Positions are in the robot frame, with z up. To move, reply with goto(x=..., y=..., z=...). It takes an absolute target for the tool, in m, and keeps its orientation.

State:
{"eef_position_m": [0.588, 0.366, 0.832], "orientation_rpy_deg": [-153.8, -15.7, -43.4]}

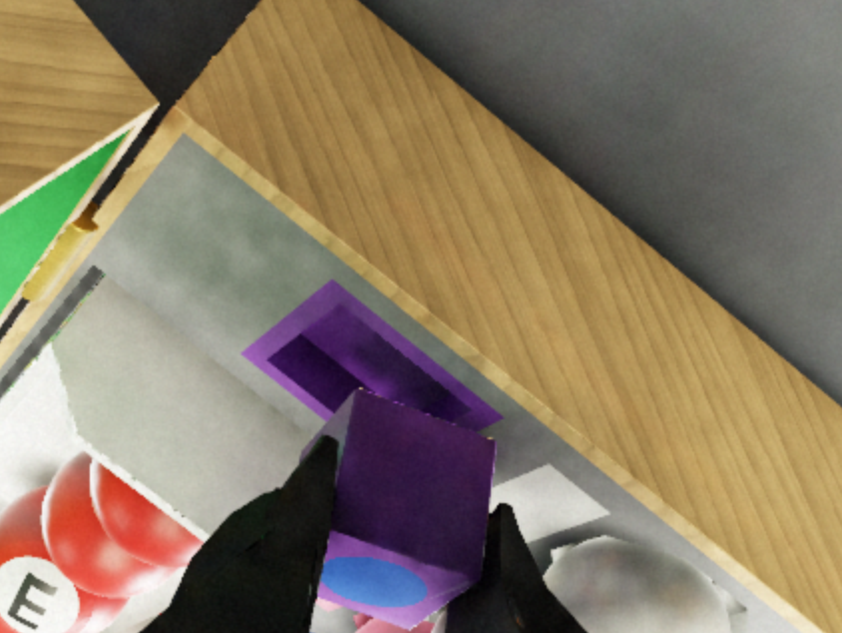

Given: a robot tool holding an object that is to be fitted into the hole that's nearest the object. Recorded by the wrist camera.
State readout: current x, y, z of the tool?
[0.588, 0.366, 0.832]
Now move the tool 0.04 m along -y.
goto(x=0.588, y=0.326, z=0.832)
